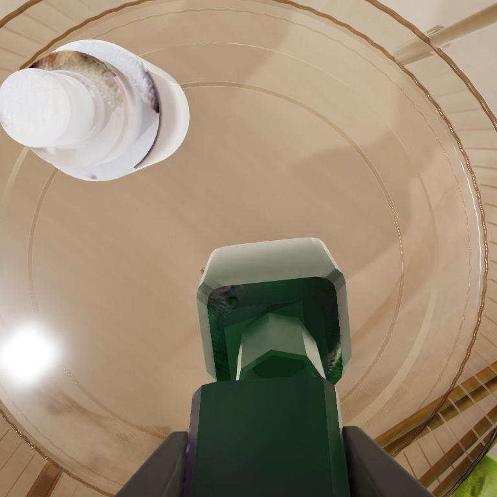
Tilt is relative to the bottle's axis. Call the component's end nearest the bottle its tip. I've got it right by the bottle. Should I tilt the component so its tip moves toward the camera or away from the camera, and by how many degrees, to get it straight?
Tip away from the camera, 14°
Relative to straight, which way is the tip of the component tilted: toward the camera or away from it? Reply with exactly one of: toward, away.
toward
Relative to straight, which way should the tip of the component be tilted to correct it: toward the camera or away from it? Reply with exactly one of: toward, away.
away
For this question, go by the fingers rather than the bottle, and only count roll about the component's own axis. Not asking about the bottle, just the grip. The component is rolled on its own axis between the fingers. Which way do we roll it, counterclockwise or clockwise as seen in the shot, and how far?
Clockwise, 4°
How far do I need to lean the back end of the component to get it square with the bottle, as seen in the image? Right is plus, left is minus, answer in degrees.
2°
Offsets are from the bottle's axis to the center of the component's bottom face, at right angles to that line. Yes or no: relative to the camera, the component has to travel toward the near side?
No
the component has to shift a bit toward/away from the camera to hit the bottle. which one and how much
away, 4 mm
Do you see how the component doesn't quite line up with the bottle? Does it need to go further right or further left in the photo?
It needs to go further right.
